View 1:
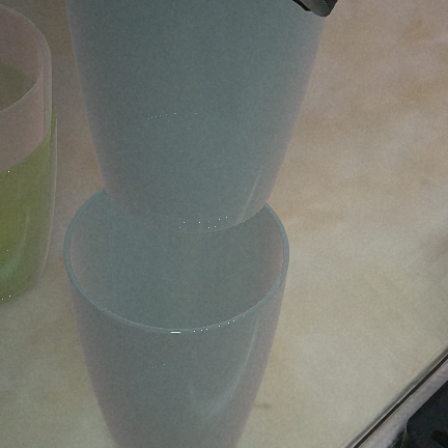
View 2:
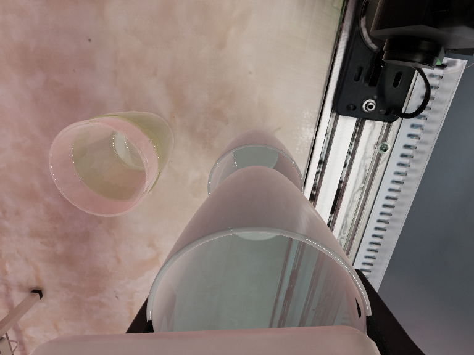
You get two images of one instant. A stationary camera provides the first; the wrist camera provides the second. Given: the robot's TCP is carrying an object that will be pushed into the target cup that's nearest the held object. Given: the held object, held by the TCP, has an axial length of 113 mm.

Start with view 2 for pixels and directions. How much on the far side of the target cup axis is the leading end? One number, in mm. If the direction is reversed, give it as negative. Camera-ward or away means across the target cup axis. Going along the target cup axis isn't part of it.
-4
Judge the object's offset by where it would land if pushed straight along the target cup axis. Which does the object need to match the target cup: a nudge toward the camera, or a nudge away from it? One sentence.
It needs a nudge away from the camera.
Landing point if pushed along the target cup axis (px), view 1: (187, 240)
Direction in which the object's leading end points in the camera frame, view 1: [-0.17, 0.67, 0.73]
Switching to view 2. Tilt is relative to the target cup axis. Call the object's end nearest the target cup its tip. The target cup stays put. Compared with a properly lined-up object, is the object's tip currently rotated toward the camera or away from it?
The tip is rotated 3° away from the camera.
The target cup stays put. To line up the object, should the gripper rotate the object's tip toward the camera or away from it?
Rotate the tip 3° toward the camera.
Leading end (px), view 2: (256, 203)
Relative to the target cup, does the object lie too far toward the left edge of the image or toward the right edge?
It lies too far toward the right edge.
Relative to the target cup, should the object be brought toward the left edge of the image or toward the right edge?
It should be brought toward the left edge.
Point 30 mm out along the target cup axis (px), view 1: (179, 186)
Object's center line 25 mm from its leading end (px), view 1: (191, 117)
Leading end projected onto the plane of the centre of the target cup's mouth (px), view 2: (256, 186)
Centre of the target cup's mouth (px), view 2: (255, 190)
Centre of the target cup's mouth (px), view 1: (178, 245)
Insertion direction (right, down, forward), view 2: [0.06, -0.36, 0.93]
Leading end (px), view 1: (188, 174)
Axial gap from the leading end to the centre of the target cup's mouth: 33 mm
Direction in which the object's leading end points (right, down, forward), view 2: [0.06, -0.31, 0.95]
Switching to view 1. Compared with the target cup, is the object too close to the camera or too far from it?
Too far
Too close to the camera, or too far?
Too far.
